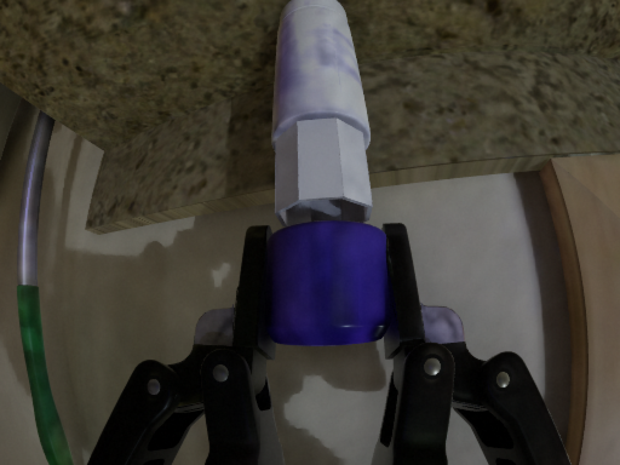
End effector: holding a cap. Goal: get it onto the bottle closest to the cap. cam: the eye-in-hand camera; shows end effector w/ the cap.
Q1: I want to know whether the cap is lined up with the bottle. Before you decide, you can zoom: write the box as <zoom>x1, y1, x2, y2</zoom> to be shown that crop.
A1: <zoom>210, 180, 420, 390</zoom>
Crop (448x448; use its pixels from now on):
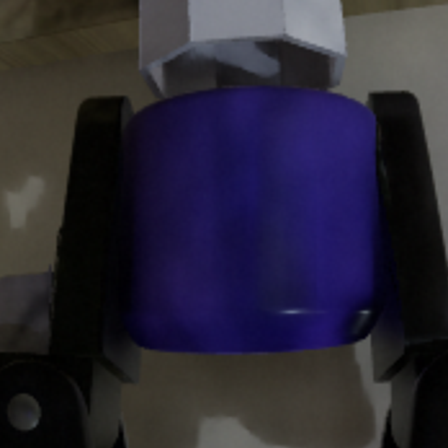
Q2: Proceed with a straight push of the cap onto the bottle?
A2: Yes. It's lined up and straight, so push it straight on.
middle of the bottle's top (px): (246, 77)
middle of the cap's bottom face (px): (250, 122)
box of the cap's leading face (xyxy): [124, 80, 375, 151]
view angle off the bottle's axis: 70 degrees
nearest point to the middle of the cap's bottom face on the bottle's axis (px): (248, 123)
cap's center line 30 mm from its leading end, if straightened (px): (260, 336)
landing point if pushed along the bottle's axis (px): (248, 76)
